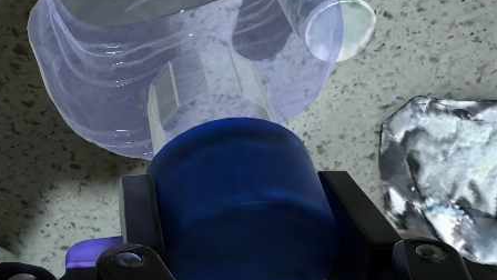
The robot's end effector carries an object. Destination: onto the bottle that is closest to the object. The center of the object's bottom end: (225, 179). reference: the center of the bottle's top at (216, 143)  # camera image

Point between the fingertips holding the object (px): (229, 206)
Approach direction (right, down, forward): [-0.06, -0.66, 0.75]
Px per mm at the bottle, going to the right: 3.6
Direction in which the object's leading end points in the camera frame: [-0.08, -0.73, 0.68]
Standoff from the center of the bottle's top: 26.7 mm
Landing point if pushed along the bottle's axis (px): (209, 116)

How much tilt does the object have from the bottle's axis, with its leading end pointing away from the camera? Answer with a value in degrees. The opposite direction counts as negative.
-6

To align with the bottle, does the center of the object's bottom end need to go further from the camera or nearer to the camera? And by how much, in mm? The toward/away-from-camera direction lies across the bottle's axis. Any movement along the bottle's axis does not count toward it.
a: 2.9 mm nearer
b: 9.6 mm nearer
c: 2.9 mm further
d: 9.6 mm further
d

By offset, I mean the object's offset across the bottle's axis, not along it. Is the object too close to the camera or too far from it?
Too close
